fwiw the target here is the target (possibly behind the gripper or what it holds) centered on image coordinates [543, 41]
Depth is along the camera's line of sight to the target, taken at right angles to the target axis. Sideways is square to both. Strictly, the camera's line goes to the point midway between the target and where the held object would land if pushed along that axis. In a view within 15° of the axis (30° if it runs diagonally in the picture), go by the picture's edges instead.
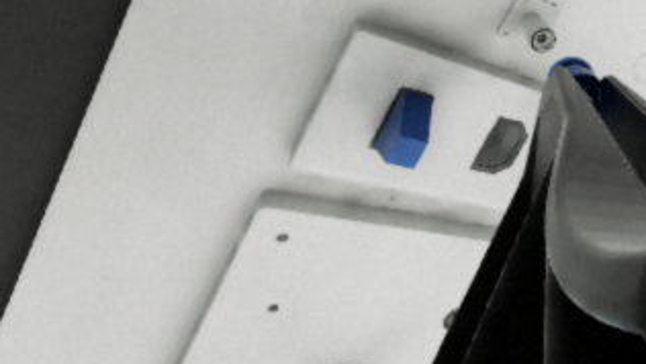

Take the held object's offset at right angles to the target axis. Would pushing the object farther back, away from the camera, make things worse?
Yes
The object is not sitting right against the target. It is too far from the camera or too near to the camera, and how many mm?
Too far from the camera, by 6.6 mm.
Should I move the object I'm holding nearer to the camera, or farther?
I should move it nearer.
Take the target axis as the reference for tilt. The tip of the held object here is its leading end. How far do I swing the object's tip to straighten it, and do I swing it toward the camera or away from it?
13°, toward the camera
